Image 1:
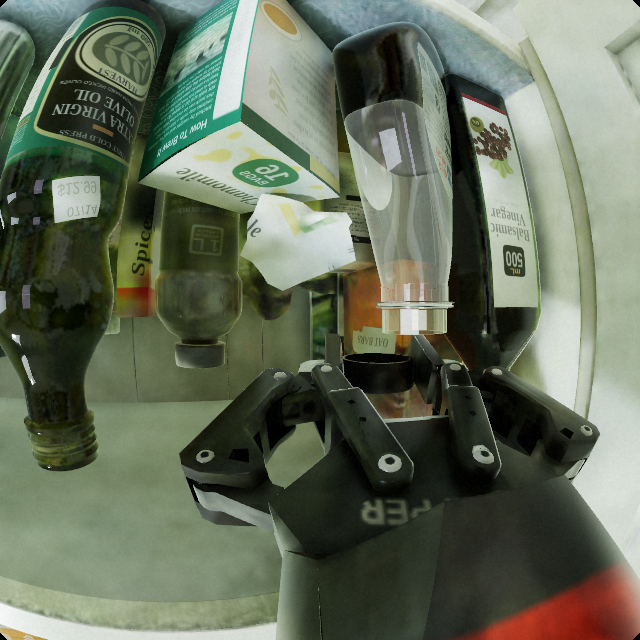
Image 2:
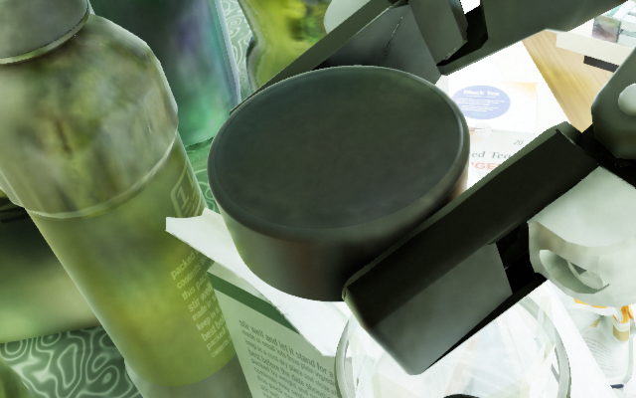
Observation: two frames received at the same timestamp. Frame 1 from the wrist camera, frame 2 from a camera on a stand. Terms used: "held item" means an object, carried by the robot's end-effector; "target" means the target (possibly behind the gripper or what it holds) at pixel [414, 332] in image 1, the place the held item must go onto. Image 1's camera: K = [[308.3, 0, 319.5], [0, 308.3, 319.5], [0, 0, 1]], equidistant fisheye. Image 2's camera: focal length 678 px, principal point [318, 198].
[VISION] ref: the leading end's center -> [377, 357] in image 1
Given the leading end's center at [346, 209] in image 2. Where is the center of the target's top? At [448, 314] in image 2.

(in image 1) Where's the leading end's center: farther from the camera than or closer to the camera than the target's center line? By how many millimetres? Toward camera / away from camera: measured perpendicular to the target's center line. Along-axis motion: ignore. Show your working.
Image 1: leading end at [377, 357], target at [414, 332]
Image 2: leading end at [346, 209], target at [448, 314]
Let g be the gap along the axis, d the offset away from image 1's camera, and s the offset to the right in image 1
s ≈ -19.4 mm
In image 1 it looks 13.0 mm out along the axis: 1.0 g - 0.06 d = 13.0
In image 2 it looks -16.2 mm across the axis (right is positive): -0.68 d + 0.73 s = -16.2
Solving: g = 13.2 mm, d = 3.0 mm
=> 3.0 mm farther

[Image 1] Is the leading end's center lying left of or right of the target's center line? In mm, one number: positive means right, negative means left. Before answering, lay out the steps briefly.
Leading end at [377, 357], target at [414, 332]
Gap along the axis ≈ 13.2 mm
Pushed straight on, it lands at [377, 332]
Its miss has a component of 37.4 px left
Scale that way ≈ 1.92 px/mm
Offset = 37.4 / 1.92 = 19.5 mm
=> -19.5
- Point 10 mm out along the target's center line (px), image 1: [414, 352]
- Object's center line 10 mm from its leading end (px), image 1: [376, 375]
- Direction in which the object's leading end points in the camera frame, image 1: [-0.01, -1.00, -0.03]
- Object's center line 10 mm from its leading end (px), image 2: [339, 165]
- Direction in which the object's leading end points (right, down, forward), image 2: [0.15, 0.69, 0.70]
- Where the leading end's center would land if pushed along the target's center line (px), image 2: [355, 260]
